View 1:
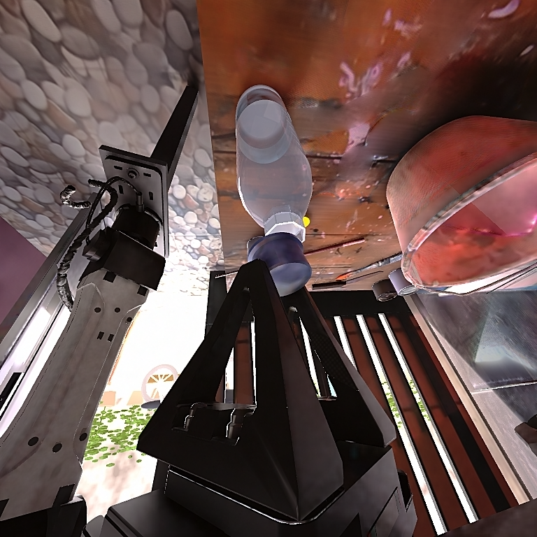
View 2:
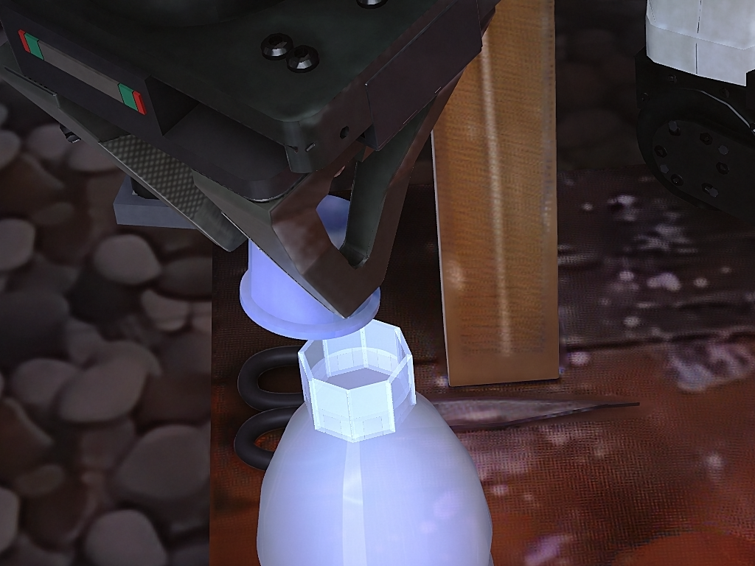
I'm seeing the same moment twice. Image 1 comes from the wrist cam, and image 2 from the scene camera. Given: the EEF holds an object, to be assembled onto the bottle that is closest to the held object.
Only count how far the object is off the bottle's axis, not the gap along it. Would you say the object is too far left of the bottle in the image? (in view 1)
Yes
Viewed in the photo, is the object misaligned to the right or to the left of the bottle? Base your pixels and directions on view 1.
Left
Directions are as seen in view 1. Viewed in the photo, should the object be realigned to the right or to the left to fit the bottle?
Right
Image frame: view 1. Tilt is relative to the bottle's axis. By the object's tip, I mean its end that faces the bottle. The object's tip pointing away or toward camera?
away
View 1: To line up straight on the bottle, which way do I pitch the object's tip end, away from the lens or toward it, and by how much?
Toward the lens, 2°
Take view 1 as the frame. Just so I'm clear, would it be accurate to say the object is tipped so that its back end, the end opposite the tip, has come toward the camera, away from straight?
Yes
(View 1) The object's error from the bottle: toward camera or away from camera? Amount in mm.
Toward camera, 5.2 mm.
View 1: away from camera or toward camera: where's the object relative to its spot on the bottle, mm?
toward camera, 5.2 mm
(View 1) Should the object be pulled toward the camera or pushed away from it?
pushed
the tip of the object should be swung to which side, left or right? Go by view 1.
right
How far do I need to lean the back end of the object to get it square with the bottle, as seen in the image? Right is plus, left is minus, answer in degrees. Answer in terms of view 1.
-9°
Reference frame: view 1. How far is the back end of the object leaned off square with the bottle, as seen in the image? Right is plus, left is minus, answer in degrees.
9°
